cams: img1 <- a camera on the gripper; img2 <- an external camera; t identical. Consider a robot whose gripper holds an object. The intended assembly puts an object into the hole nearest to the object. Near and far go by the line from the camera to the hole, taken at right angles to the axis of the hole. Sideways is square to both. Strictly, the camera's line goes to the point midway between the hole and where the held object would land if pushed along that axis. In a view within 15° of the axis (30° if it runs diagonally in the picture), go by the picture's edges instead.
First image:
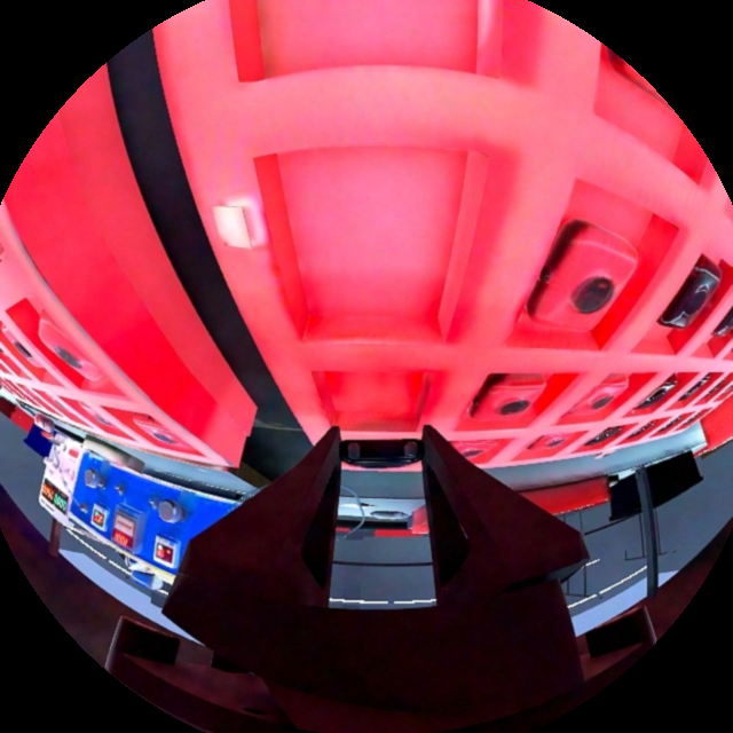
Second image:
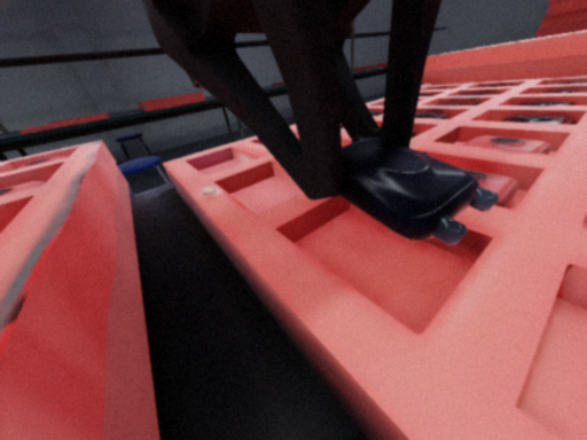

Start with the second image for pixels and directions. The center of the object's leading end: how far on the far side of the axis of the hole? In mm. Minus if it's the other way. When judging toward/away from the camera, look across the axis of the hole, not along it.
2.3
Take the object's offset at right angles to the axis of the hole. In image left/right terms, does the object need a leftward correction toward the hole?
Yes
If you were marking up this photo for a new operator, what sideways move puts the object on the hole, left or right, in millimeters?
Left, 4.0 mm
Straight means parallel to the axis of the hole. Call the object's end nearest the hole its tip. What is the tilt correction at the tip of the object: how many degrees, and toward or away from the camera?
5.0° toward the camera
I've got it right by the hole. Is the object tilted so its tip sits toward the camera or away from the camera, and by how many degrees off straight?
Tip away from the camera, 5.0°
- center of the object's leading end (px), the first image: (380, 444)
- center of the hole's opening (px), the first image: (373, 407)
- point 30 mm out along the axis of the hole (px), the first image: (370, 469)
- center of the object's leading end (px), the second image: (387, 188)
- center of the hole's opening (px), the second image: (370, 233)
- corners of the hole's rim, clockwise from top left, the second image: (273, 229), (349, 188), (495, 237), (419, 338)
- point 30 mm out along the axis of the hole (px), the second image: (377, 154)
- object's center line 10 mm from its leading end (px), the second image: (398, 161)
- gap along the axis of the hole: 17.7 mm
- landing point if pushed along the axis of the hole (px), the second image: (382, 230)
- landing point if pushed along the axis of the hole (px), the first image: (381, 409)
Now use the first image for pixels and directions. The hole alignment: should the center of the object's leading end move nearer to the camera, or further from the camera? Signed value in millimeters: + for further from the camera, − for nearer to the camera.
-2.2
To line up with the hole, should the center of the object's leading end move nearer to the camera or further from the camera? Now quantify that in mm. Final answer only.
2.2 mm nearer
